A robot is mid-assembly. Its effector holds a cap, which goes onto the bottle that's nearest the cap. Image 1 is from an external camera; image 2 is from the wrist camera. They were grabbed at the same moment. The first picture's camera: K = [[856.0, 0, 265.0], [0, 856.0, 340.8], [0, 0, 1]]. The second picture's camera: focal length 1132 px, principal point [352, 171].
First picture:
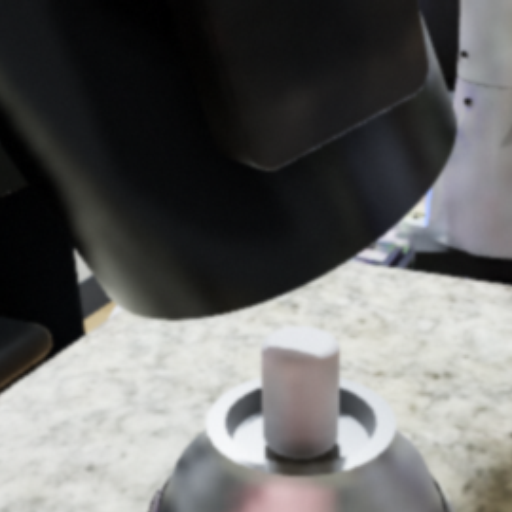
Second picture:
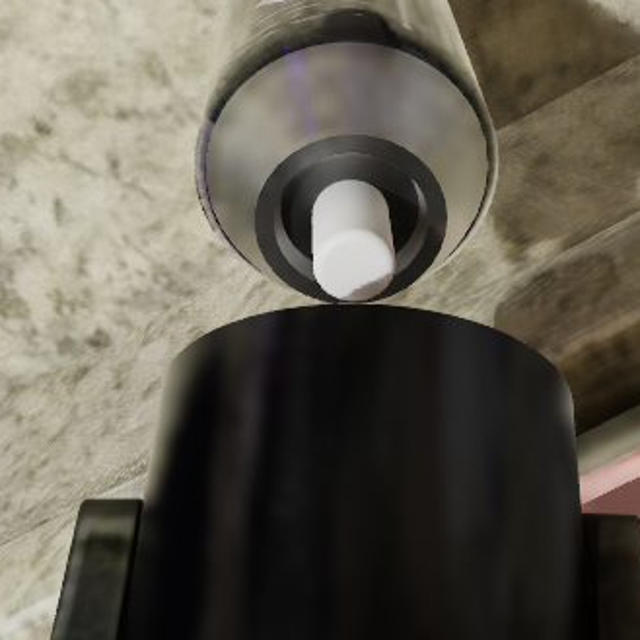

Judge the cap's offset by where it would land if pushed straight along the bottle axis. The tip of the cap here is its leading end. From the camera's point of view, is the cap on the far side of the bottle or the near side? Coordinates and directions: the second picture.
The far side
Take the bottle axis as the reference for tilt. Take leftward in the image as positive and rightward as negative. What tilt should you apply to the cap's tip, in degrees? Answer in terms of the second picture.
6°
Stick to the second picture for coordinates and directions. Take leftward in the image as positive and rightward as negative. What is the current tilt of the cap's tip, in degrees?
-6°
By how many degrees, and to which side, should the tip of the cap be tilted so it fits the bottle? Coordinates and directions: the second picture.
6° to the left
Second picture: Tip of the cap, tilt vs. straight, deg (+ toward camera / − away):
25°
